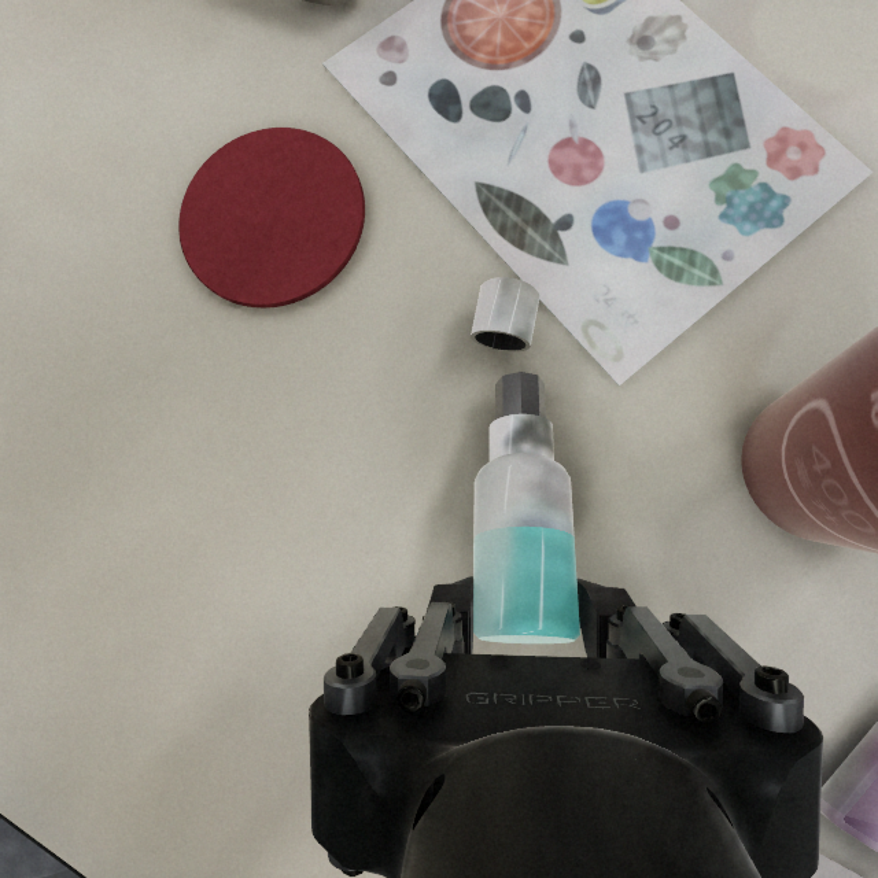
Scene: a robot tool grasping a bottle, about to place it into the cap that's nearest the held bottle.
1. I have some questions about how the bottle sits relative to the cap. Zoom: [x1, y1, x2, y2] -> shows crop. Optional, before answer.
[370, 280, 680, 590]
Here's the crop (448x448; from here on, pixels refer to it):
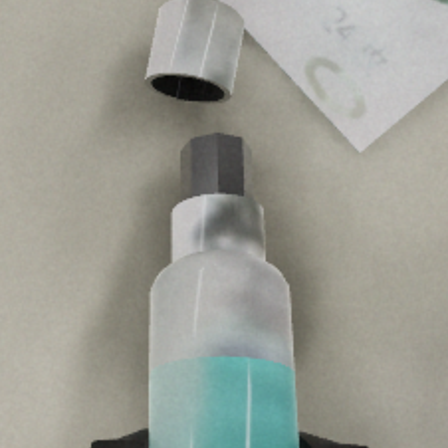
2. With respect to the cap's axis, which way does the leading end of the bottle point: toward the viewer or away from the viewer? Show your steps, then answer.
If it were straight, the bottle would be seen about 76° from end-on
It's seen about 61° from end-on
Its tail end leans 76 - 61 = 15° toward the viewer, so its leading end points away from the viewer
=> Away
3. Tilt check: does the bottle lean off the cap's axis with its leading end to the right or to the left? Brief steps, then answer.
Leading end at [215, 150]
50 mm back along its center line: [220, 318]
If it were straight, that would be at [183, 323]
The difference has a component of 33.0 px to the right
At about 3.76 px/mm, that's 33.0 / 3.76 = 8.8 mm
Its tail end leans asin(8.8 / 50) = 10° that way, so its leading end points to the left
=> Left
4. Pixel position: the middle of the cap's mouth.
[187, 89]
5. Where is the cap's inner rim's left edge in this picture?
[150, 82]
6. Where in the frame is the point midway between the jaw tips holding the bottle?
[220, 435]
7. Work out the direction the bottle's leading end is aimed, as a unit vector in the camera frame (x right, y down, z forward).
[0.03, -0.92, 0.40]
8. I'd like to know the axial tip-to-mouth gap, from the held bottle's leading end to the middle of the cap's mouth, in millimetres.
15.5 mm
